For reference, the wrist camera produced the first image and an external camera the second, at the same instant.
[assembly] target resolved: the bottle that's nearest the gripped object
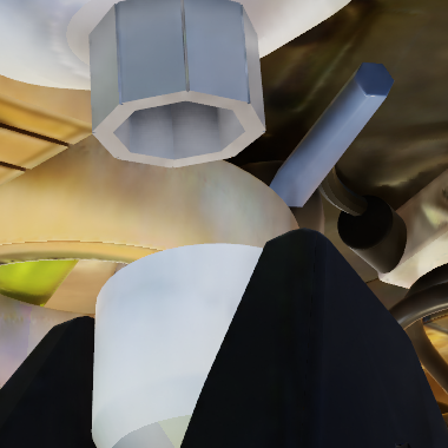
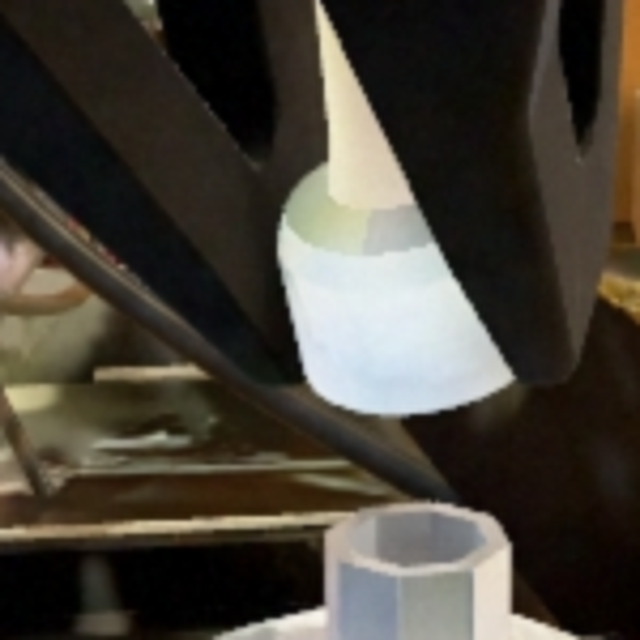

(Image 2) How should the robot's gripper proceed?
Tilt the gripped object's tail end 10° right and 11° away from the camera, pivoting on its leading end. Move the gripped object 3 mm towards the camera. Then slide it straight on.
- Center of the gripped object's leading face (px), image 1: (213, 310)
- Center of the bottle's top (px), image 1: (179, 132)
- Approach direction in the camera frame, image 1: [-0.06, -0.95, 0.31]
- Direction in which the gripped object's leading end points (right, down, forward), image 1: [-0.03, -0.84, 0.54]
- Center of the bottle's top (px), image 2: (417, 538)
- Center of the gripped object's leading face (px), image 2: (426, 344)
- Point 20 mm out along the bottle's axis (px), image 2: (415, 254)
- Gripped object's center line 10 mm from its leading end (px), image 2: (399, 214)
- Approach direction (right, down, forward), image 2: [0.00, 0.92, 0.40]
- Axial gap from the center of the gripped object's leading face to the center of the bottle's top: 13 mm
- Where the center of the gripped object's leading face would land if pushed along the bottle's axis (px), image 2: (427, 521)
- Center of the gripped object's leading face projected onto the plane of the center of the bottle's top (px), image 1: (202, 144)
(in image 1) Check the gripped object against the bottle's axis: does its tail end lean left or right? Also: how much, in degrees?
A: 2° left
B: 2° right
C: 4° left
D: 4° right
A
